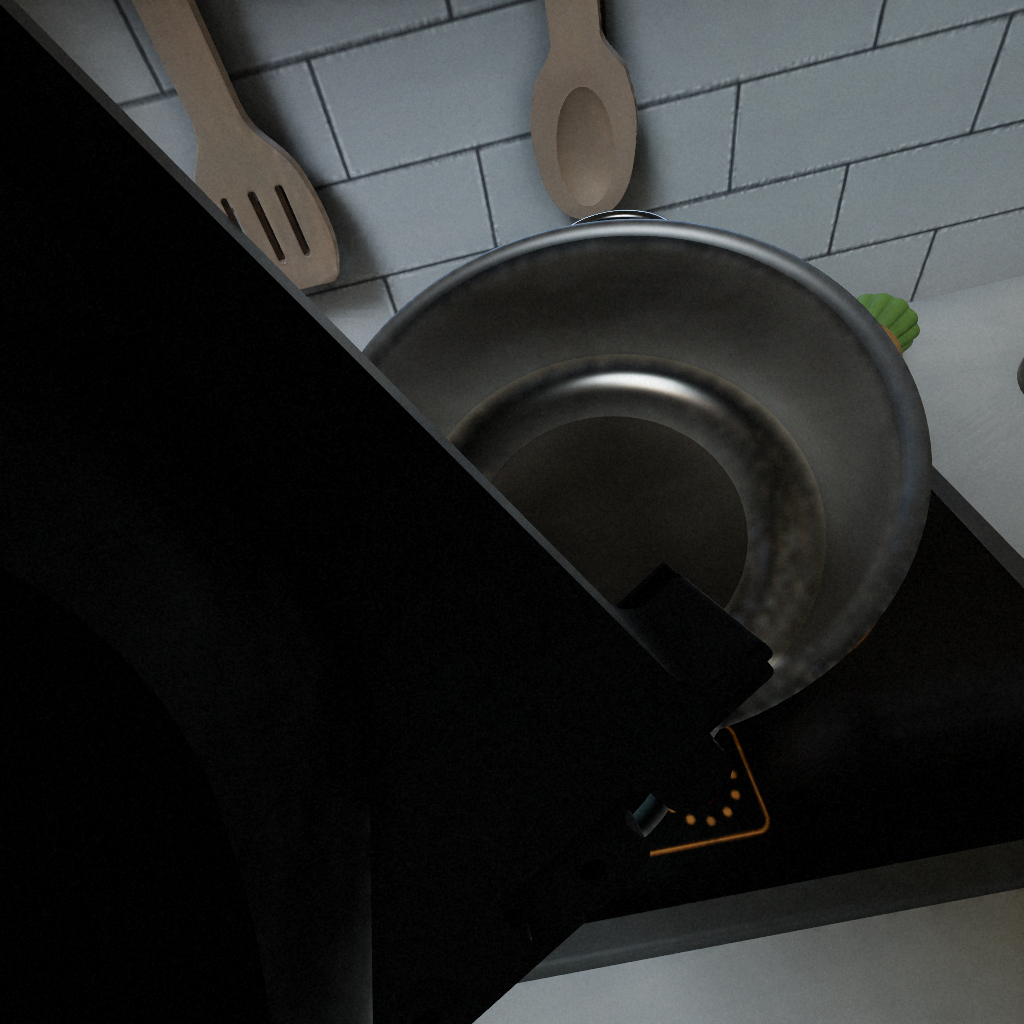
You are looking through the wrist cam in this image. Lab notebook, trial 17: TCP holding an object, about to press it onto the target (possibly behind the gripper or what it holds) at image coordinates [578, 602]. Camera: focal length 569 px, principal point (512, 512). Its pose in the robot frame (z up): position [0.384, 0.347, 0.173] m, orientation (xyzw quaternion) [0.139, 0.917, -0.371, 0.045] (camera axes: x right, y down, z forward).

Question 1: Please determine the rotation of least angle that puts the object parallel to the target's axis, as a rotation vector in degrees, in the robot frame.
[16, -5, 0]

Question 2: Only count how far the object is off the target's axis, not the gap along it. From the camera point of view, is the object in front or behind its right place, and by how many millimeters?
In front, 5.1 mm

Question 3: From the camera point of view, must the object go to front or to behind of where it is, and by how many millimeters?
To behind, 5.1 mm

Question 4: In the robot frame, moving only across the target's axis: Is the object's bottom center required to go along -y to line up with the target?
yes

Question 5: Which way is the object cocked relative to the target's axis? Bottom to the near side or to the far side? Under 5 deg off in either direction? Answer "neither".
far side

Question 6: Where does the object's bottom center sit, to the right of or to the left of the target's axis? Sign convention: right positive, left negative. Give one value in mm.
+11.2

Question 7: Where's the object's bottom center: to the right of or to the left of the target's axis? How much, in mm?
right, 11.2 mm

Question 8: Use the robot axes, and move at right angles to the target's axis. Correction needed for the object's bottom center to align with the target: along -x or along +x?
+x

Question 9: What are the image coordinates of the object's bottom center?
(603, 529)

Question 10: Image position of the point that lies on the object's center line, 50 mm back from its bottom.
(588, 432)

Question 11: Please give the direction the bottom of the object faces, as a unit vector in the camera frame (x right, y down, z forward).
[0.21, 0.43, 0.88]

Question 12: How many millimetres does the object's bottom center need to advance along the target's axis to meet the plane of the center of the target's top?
42.8 mm

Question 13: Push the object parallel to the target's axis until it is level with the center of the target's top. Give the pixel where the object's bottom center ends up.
(612, 610)
